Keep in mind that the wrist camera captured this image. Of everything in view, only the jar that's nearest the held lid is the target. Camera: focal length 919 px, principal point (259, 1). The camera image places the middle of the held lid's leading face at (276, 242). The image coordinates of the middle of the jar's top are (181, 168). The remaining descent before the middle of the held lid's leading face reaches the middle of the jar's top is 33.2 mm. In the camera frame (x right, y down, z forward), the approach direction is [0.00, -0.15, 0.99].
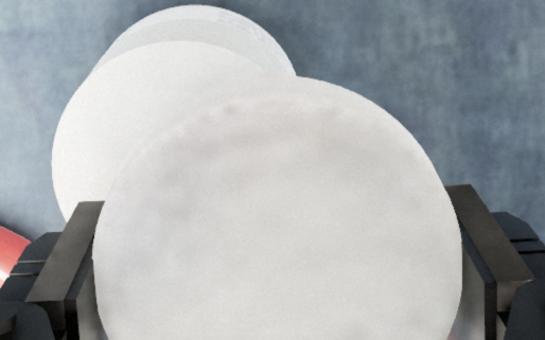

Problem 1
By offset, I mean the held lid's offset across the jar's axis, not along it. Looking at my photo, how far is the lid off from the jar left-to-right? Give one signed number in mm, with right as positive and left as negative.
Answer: +16.8 mm

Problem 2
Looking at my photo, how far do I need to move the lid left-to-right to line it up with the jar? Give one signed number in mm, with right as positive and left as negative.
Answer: -16.8 mm
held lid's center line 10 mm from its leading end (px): (277, 274)
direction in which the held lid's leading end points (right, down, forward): [0.00, -0.18, 0.98]
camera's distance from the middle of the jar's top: 17.4 cm
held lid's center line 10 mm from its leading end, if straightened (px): (277, 272)
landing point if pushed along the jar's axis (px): (272, 168)
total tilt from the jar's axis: 1°
